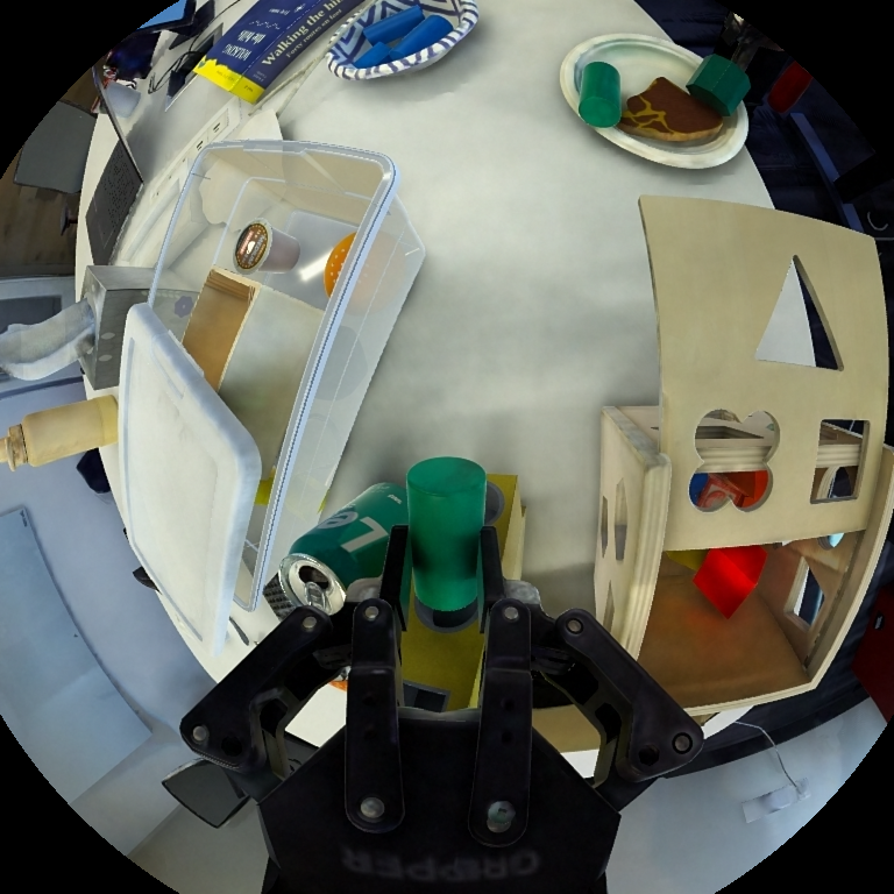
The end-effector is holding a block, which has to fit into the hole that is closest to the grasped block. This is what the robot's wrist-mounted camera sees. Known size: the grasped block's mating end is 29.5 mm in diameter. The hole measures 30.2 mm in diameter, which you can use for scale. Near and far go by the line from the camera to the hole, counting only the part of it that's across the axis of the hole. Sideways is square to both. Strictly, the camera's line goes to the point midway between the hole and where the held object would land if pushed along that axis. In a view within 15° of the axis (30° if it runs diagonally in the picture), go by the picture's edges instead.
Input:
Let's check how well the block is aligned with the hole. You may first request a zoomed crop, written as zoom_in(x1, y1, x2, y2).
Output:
zoom_in(300, 450, 540, 690)
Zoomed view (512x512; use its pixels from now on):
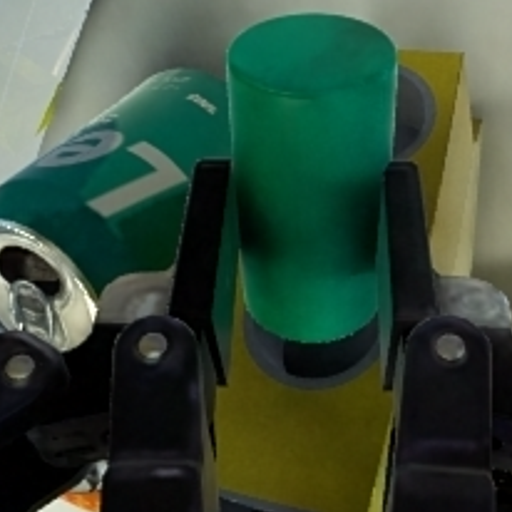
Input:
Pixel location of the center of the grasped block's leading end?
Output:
(313,292)
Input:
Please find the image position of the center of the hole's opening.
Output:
(317,316)
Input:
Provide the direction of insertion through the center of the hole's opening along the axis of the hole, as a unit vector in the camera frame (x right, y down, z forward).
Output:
[0.22, 0.68, 0.70]
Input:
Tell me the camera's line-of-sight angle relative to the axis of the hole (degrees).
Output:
23
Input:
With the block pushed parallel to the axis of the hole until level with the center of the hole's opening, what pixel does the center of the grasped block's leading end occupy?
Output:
(326,314)
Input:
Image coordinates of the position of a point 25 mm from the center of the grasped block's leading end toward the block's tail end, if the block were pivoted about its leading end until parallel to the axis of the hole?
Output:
(283,245)
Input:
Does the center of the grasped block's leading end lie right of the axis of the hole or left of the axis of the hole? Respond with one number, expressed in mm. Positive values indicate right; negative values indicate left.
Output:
2.1
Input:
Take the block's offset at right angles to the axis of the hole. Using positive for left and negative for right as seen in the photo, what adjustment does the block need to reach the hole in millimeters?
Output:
+2.1 mm
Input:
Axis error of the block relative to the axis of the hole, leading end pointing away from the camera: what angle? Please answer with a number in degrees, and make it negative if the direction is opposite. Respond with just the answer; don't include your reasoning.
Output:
-14
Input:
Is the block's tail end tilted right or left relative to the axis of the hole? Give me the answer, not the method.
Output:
right
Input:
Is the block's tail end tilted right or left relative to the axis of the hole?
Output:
right
